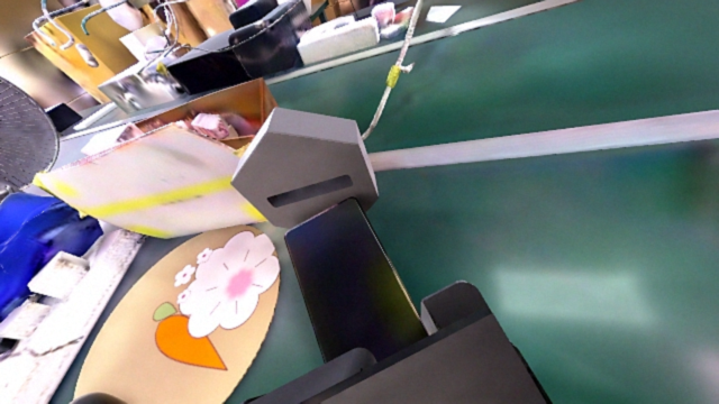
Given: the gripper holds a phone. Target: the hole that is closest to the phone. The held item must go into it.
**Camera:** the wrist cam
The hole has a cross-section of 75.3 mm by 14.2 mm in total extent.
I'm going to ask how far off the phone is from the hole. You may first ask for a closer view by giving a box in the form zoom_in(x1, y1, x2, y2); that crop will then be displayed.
zoom_in(200, 134, 470, 404)
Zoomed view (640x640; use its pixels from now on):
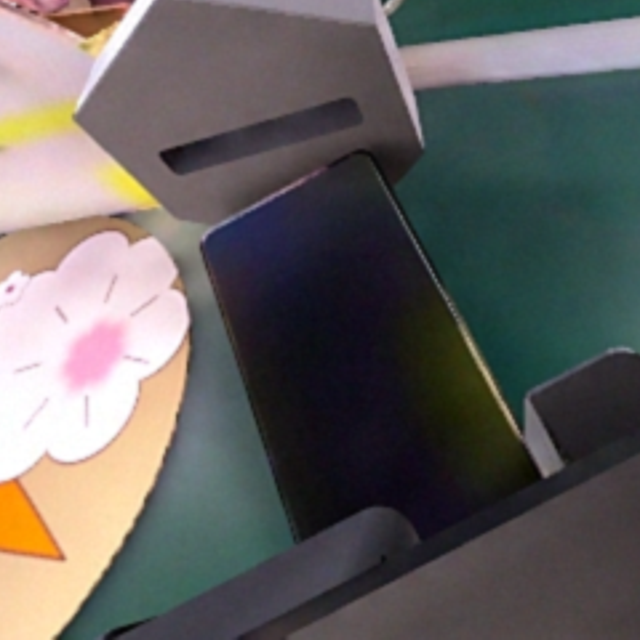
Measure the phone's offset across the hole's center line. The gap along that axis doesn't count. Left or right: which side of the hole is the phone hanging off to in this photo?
right
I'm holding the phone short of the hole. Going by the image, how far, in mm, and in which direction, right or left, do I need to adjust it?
10.1 mm, left
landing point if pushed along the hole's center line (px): [285, 169]
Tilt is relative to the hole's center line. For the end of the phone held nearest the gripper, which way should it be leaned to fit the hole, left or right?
left
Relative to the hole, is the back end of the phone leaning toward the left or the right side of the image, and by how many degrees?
Toward the right side, 22.1 degrees
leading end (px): [284, 193]
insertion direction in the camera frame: [-0.08, -0.74, 0.67]
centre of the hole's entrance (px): [259, 138]
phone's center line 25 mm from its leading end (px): [309, 250]
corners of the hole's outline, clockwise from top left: [155, 152], [352, 95], [365, 123], [177, 176]
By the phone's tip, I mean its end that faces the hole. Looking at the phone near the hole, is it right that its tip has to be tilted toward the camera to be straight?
No
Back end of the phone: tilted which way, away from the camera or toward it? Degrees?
Away from the camera, 6.7°
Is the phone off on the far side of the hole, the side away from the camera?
Yes
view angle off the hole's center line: 45.6°
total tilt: 23.1°
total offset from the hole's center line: 18.9 mm
